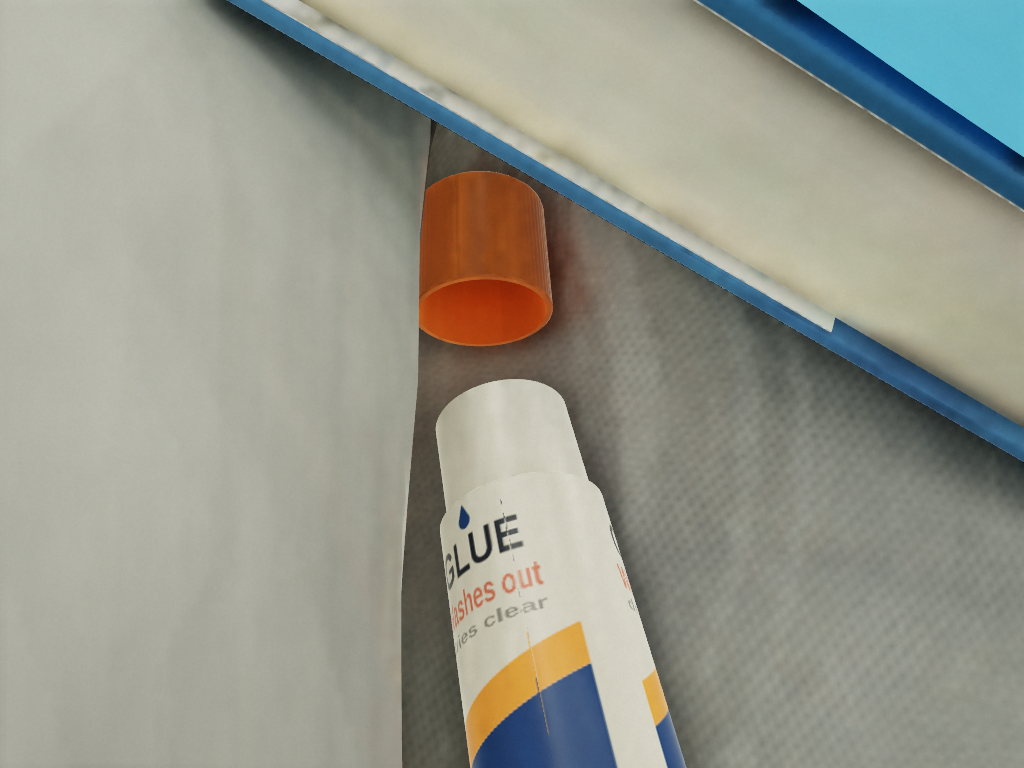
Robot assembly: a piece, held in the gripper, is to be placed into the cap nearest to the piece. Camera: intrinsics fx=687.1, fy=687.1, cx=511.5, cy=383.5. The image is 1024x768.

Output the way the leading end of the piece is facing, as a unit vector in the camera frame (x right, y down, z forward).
[-0.18, -0.75, 0.63]

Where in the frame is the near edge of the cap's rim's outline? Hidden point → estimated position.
[480, 279]

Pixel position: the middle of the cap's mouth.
[482, 314]

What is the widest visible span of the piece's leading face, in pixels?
132 px

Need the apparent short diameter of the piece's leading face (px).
78 px

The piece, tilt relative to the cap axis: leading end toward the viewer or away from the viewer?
Away

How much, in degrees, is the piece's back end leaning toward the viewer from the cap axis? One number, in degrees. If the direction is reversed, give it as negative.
16

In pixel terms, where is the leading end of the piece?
[501, 422]

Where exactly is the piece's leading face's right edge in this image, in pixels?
[566, 413]

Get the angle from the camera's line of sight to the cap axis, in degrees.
60°

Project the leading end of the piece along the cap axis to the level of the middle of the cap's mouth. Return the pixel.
[496, 312]

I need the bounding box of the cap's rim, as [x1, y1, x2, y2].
[418, 279, 547, 344]

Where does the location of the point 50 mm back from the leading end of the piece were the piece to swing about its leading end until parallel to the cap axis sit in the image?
[515, 739]

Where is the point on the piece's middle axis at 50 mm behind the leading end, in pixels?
[566, 723]
